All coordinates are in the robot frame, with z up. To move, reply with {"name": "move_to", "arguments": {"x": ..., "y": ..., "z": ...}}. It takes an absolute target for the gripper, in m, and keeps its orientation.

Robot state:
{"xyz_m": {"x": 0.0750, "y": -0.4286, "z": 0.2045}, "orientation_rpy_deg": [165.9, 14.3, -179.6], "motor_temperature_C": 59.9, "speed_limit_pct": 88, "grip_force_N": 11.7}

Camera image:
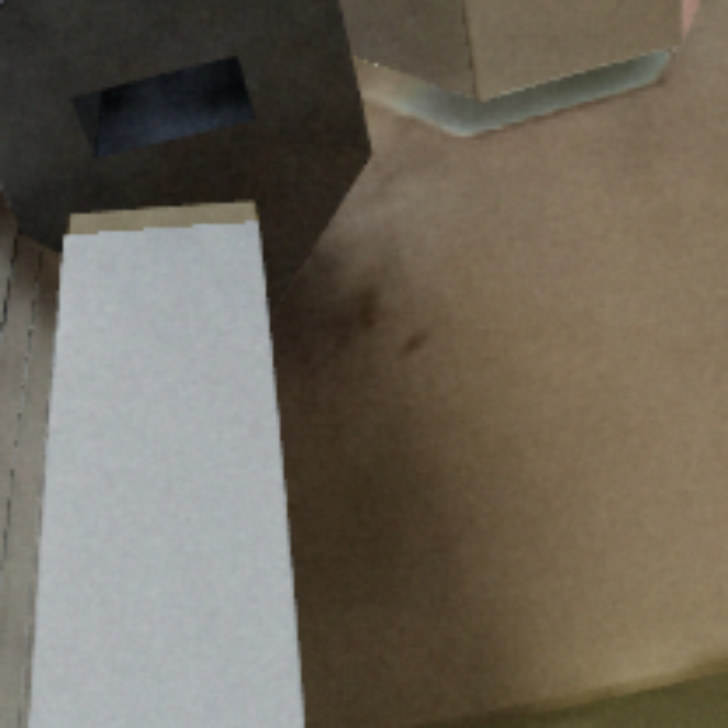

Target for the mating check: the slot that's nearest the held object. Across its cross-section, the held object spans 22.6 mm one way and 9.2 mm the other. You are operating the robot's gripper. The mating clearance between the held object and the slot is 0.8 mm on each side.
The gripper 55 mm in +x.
{"name": "move_to", "arguments": {"x": 0.1300, "y": -0.4286, "z": 0.2045}}
